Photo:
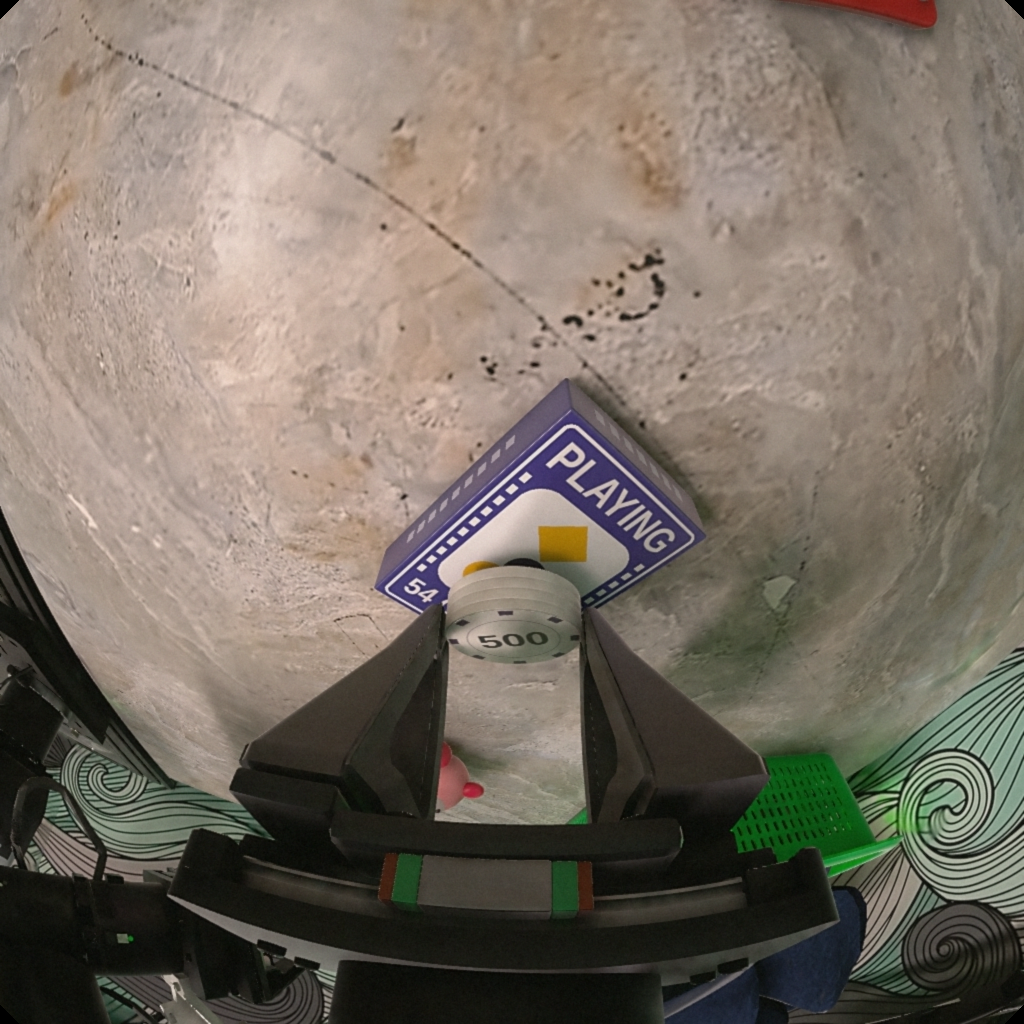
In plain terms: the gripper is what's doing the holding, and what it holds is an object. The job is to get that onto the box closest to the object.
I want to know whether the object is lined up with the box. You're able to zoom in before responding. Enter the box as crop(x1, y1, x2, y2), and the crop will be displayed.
crop(220, 240, 790, 810)
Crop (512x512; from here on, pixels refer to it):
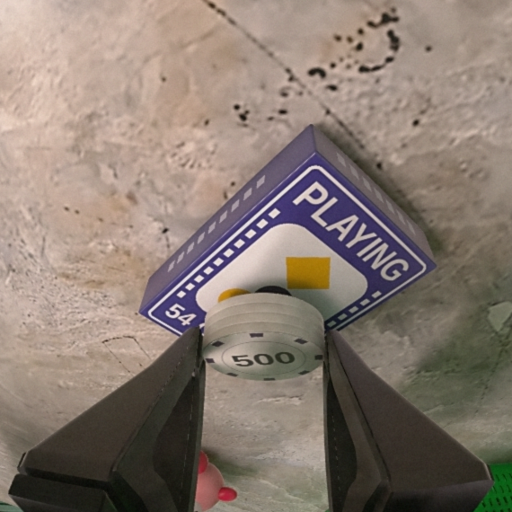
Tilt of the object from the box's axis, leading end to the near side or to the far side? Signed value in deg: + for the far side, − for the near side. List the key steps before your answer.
Leading end at (264, 323)
10 mm back along its center line: (263, 350)
If it were straight, that would be at (263, 346)
The difference has a component of 4.1 px to the far side
At about 1.86 px/mm, that's 4.1 / 1.86 = 2.2 mm
Its tail end leans asin(2.2 / 10) = 13° that way, so its leading end points to the near side
=> -13
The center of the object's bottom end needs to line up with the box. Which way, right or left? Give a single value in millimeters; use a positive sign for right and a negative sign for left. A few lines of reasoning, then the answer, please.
Leading end at (264, 323), box at (280, 293)
Gap along the axis ≈ 7.3 mm
Pushed straight on, it lands at (264, 308)
Its miss has a component of 15.4 px left
Scale that way ≈ 2.91 px/mm
Offset = 15.4 / 2.91 = 5.3 mm
=> 5.3
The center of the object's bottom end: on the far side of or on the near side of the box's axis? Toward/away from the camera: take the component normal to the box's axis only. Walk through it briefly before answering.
Leading end at (264, 323), box at (280, 293)
Gap along the axis ≈ 7.3 mm
Pushed straight on, it lands at (264, 308)
Its miss has a component of 14.7 px to the far side
Scale that way ≈ 2.01 px/mm
Offset = 14.7 / 2.01 = 7.3 mm
=> far side
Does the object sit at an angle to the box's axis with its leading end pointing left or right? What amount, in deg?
left, 1 degree
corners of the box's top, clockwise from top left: (136, 313), (316, 149), (439, 267), (257, 381)
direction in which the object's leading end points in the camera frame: [0.02, -0.78, 0.62]
